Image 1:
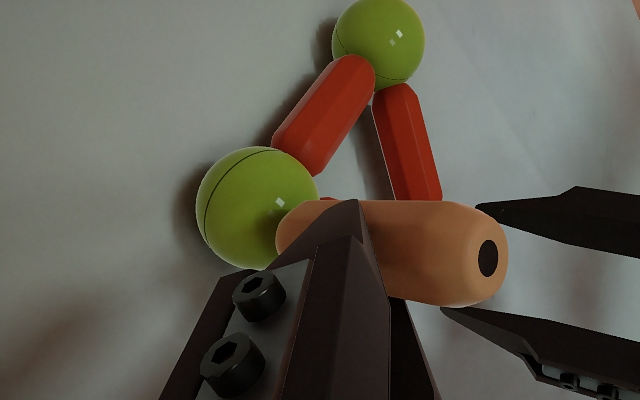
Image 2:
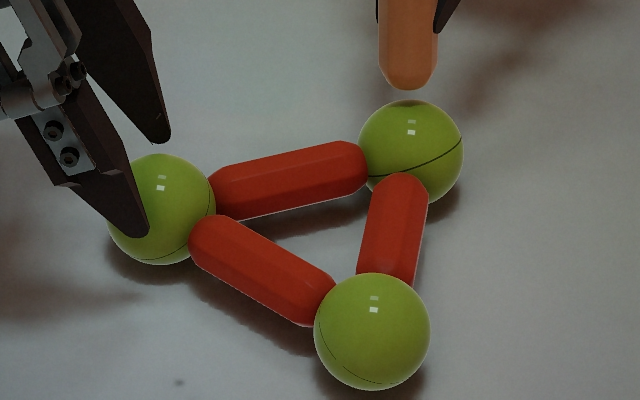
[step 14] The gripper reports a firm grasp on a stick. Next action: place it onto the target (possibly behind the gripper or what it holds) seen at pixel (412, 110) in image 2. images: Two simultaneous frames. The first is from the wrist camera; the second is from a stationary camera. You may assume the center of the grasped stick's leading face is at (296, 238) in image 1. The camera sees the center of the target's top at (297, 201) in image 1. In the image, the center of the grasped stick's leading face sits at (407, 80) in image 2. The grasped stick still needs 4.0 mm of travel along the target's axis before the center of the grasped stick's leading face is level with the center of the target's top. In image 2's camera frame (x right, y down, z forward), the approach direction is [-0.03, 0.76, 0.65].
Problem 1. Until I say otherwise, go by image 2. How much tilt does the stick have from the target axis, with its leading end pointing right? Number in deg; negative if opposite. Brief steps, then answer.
Leading end at (407, 80)
20 mm back along its center line: (408, 26)
If it were straight, that would be at (411, 30)
The difference has a component of 3.2 px left
At about 3.2 px/mm, that's 3.2 / 3.2 = 1.0 mm
Its tail end leans asin(1.0 / 20) = 3° that way, so its leading end points right
So: 3
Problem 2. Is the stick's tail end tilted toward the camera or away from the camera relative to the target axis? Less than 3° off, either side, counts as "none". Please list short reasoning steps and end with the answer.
Leading end at (407, 80)
20 mm back along its center line: (408, 26)
If it were straight, that would be at (411, 30)
The difference has a component of 4.0 px away from the camera
At about 1.91 px/mm, that's 4.0 / 1.91 = 2.1 mm
Its tail end leans asin(2.1 / 20) = 6° that way, so its leading end points toward the camera
So: away
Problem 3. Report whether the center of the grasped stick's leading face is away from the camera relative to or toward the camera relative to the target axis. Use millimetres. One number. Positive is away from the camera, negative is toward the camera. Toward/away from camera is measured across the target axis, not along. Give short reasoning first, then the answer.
Image 2: leading end at (407, 80), target at (412, 110)
Image 1: leading end at (296, 238), target at (297, 201)
Let g be the gap along the axis, d the offset away from image 2's camera, and s the offset to the right in image 2
s ≈ -2.3 mm
In image 2 it looks 9.4 mm out along the axis: 0.78 g + 0.62 d = 9.4
In image 1 it looks -1.8 mm out along the axis: 0.64 g - 0.55 d - 0.54 s = -1.8
Solving: g = 4.0 mm, d = 10.2 mm
So: 10.2
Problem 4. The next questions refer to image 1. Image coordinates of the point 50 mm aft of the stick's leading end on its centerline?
(485, 258)
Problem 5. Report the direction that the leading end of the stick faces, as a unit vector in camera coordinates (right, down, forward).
[-0.65, 0.00, 0.76]
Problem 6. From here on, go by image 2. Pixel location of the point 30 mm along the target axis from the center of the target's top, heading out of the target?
(418, 34)
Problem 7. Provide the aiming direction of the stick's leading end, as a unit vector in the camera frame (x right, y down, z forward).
[0.01, 0.82, 0.57]
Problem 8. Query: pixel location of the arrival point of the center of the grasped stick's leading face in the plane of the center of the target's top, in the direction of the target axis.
(407, 90)
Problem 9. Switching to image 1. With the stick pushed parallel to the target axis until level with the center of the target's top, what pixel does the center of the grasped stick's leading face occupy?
(286, 238)
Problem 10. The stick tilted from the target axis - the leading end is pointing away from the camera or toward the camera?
away
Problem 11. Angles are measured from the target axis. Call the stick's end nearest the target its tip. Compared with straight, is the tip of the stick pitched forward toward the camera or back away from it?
The tip is pitched back away from the camera.
